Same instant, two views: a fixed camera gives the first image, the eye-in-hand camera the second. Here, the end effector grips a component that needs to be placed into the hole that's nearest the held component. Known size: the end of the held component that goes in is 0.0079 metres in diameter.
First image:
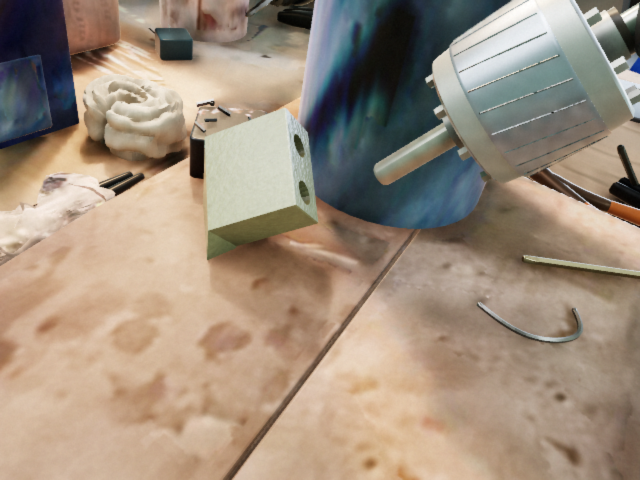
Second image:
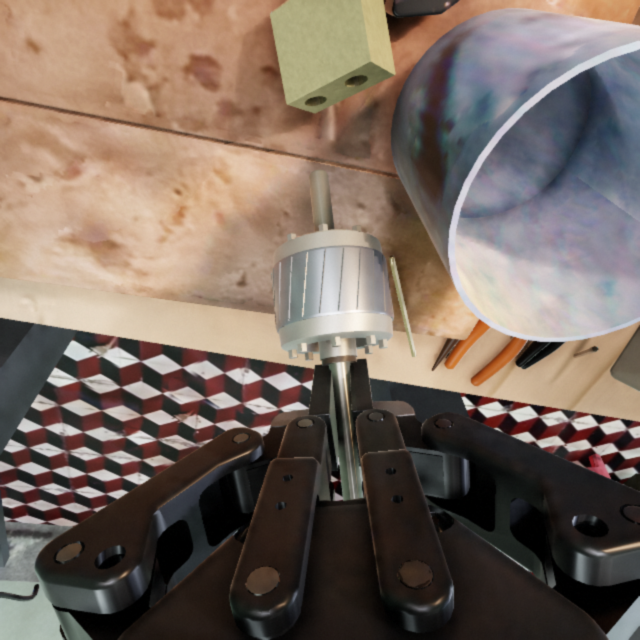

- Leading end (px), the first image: (379, 175)
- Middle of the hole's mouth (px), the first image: (304, 192)
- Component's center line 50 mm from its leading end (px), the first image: (522, 90)
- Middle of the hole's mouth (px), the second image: (315, 101)
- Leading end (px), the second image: (318, 174)
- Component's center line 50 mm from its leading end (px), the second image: (331, 291)
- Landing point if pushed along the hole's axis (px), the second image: (305, 103)
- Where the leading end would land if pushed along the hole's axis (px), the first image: (302, 198)
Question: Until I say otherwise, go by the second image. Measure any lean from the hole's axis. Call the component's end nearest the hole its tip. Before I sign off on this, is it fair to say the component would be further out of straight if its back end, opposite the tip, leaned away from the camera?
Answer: No
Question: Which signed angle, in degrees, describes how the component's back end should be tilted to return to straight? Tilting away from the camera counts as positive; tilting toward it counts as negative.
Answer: +17°
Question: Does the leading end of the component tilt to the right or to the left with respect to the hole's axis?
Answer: Right
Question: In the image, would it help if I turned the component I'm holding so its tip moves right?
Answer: No
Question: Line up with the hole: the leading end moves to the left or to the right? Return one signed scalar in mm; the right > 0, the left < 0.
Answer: +4
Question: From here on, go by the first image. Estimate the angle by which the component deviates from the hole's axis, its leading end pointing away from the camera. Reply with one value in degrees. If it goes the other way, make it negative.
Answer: +11
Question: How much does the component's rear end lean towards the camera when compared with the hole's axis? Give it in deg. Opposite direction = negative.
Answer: +11
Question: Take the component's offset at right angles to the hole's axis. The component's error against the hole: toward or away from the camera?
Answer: Toward
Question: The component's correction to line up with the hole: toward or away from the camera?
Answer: Away
